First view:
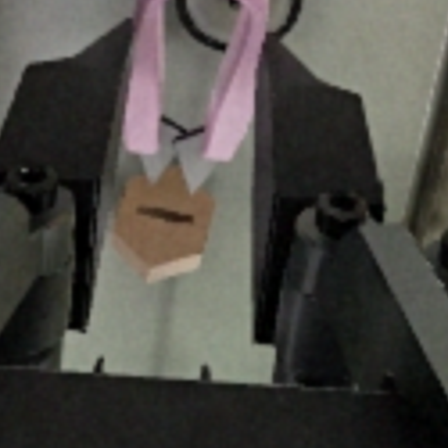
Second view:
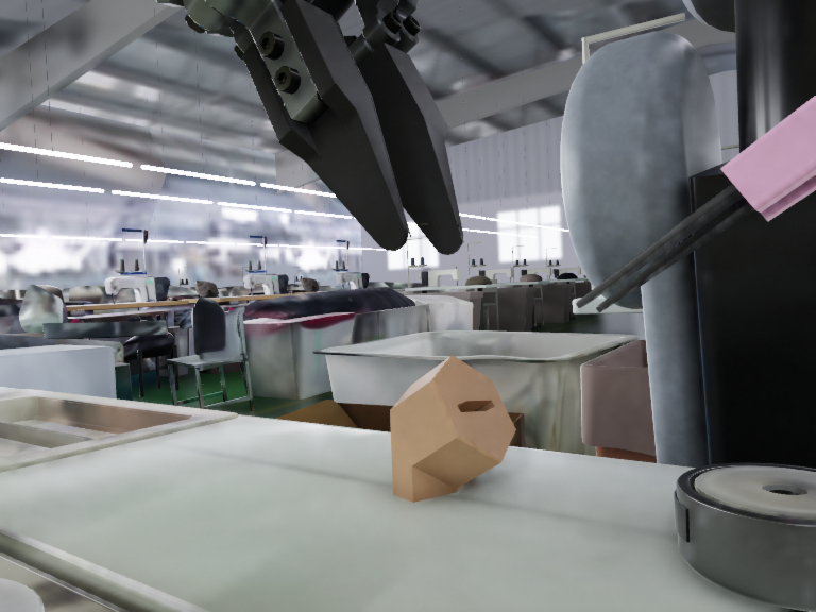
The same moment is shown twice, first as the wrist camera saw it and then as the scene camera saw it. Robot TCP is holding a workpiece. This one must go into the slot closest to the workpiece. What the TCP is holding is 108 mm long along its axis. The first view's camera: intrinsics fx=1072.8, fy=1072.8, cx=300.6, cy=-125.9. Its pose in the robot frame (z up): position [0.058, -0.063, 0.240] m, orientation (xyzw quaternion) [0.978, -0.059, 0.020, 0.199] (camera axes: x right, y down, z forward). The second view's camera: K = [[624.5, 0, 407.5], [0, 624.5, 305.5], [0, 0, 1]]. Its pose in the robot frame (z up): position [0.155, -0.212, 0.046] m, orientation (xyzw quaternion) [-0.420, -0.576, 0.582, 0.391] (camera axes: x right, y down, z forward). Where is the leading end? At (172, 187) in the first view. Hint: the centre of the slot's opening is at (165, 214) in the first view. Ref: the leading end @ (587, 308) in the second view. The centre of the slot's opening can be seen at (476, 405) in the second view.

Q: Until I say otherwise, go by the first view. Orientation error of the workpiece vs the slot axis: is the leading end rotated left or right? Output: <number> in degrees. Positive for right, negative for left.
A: 1
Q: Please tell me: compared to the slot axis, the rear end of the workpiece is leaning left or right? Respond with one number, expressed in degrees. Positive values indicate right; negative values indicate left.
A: -1
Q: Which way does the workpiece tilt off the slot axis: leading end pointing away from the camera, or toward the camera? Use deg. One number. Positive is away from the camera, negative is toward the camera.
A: 1
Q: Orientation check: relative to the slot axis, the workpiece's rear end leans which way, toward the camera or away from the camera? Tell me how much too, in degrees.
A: 1° toward
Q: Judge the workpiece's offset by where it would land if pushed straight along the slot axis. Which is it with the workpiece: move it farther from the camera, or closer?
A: Move it farther from the camera, 4 mm.
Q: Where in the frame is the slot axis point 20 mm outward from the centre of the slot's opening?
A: (171, 189)
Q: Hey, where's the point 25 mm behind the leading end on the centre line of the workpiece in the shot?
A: (178, 150)
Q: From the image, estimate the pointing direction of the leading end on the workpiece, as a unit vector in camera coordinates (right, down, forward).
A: [-0.15, 0.55, 0.82]
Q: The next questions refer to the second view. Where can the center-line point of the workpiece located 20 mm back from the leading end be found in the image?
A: (673, 247)
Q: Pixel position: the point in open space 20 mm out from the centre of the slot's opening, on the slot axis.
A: (545, 361)
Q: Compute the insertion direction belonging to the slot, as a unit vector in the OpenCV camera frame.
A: [-0.66, 0.55, 0.50]
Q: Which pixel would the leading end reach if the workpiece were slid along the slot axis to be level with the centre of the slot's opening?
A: (468, 389)
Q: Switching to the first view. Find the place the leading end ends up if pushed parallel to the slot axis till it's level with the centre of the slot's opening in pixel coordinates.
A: (161, 231)
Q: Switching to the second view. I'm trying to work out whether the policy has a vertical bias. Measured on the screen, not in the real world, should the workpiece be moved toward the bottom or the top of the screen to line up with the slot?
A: Bottom
